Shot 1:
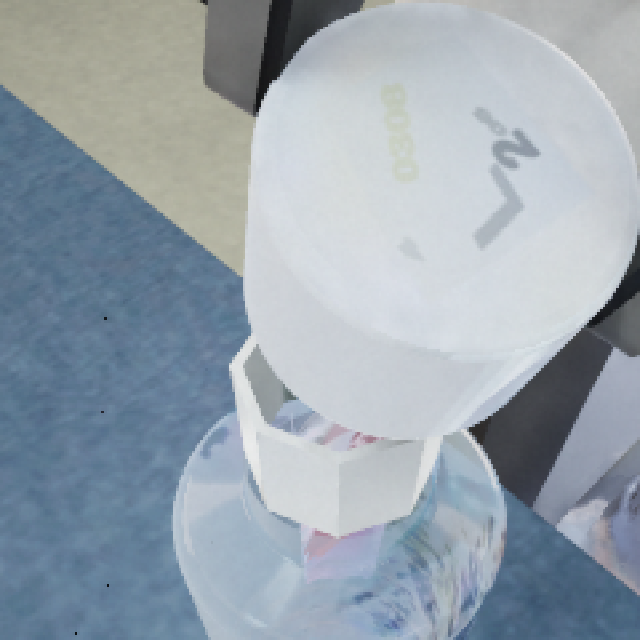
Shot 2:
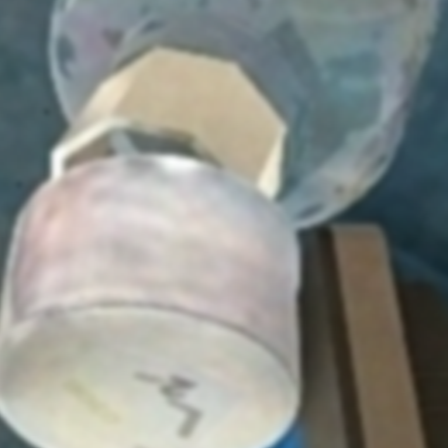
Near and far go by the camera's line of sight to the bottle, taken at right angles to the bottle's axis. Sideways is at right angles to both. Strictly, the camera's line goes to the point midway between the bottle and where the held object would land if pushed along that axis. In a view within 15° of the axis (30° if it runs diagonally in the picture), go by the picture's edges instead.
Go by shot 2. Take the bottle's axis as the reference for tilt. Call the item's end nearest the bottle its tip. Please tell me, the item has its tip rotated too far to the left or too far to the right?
Too far to the left.

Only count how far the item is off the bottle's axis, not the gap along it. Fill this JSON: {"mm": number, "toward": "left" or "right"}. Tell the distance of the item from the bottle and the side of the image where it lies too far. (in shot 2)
{"mm": 3.4, "toward": "right"}

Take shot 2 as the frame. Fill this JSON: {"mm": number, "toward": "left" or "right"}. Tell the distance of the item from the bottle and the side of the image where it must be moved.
{"mm": 3.4, "toward": "left"}

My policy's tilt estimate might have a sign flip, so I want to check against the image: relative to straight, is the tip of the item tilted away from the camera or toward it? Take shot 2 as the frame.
The tip is tilted toward the camera.

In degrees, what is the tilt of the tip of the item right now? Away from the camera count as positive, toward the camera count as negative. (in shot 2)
-6°

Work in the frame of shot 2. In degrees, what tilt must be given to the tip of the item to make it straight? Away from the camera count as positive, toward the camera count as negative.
+6°

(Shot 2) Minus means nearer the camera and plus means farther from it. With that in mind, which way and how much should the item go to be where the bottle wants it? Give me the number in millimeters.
+4.4 mm

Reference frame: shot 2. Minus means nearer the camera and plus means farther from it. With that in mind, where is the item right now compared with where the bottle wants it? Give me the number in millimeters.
-4.4 mm
